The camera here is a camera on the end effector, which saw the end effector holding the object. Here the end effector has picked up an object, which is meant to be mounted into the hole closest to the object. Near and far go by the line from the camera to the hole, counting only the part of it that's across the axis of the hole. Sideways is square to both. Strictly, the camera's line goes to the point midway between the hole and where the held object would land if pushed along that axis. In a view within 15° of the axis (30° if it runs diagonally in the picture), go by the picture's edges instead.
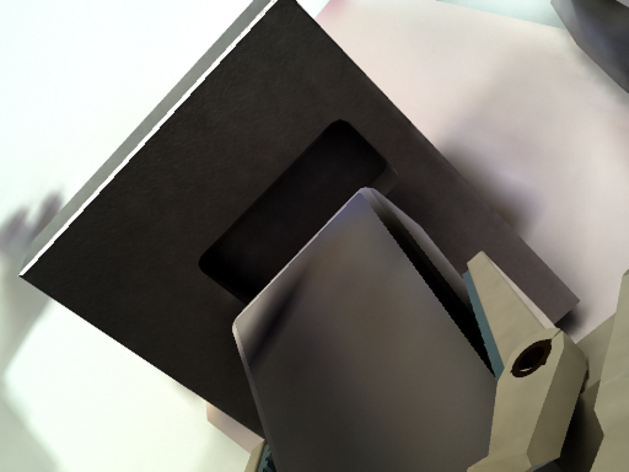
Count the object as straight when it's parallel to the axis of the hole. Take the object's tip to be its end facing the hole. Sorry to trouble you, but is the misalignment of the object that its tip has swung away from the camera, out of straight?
No

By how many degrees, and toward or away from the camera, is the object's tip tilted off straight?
10 degrees, toward the camera.

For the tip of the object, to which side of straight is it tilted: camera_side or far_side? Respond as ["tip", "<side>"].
["tip", "camera_side"]

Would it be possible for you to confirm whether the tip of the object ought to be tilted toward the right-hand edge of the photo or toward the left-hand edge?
It ought to be tilted toward the right-hand edge.

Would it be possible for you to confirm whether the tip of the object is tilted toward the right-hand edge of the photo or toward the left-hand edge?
It is tilted toward the left-hand edge.

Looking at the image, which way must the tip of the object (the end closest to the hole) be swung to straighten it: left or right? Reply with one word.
right

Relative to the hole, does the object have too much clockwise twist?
No.

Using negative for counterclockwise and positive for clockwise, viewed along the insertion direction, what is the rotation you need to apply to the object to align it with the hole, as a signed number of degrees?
+3°

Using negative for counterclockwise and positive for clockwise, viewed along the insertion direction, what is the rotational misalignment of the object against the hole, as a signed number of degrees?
-3°

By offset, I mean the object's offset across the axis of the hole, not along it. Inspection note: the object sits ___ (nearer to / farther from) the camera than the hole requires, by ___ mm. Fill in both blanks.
Farther from, 16.0 mm

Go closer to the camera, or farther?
Closer.
